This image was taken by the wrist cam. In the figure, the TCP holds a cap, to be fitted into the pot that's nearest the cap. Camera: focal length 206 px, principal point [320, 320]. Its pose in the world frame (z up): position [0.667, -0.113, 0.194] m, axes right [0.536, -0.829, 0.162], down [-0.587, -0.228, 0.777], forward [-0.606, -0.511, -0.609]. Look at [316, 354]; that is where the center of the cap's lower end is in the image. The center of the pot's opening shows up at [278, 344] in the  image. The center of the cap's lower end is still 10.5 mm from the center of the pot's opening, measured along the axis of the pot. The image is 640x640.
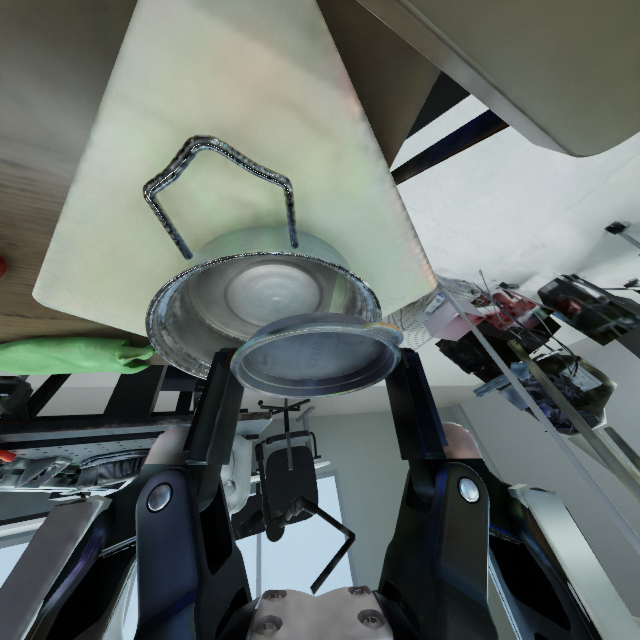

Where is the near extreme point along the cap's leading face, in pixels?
[318, 311]
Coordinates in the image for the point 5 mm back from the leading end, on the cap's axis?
[317, 364]
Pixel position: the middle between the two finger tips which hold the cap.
[317, 343]
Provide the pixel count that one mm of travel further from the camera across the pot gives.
1.1
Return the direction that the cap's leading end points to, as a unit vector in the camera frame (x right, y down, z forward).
[-0.08, -0.80, 0.60]
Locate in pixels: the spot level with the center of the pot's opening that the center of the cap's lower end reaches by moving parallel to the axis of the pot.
[312, 334]
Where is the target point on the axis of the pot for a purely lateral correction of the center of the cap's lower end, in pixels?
[279, 364]
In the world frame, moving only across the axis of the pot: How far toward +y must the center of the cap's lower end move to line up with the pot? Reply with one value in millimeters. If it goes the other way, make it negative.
11
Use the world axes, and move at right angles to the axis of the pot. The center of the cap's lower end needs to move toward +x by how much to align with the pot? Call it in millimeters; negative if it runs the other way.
-13
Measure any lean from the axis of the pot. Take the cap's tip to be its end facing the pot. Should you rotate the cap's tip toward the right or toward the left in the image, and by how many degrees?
Toward the left, 5°
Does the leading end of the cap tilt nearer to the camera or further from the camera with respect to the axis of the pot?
Nearer
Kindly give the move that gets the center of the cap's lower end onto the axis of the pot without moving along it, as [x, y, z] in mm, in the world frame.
[-13.1, 11.4, 0.0]
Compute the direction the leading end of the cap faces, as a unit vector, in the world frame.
[0.07, -0.06, -1.00]
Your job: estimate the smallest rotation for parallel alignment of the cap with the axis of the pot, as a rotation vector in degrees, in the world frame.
[3, 4, 0]
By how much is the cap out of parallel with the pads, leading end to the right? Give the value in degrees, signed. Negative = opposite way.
-4
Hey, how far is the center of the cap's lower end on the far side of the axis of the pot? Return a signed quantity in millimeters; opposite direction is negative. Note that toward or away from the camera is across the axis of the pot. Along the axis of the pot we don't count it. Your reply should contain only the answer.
-5
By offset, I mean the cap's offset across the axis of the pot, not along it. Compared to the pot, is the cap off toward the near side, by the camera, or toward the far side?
Toward the near side, 5 mm.
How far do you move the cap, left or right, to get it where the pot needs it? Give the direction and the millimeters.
17 mm left
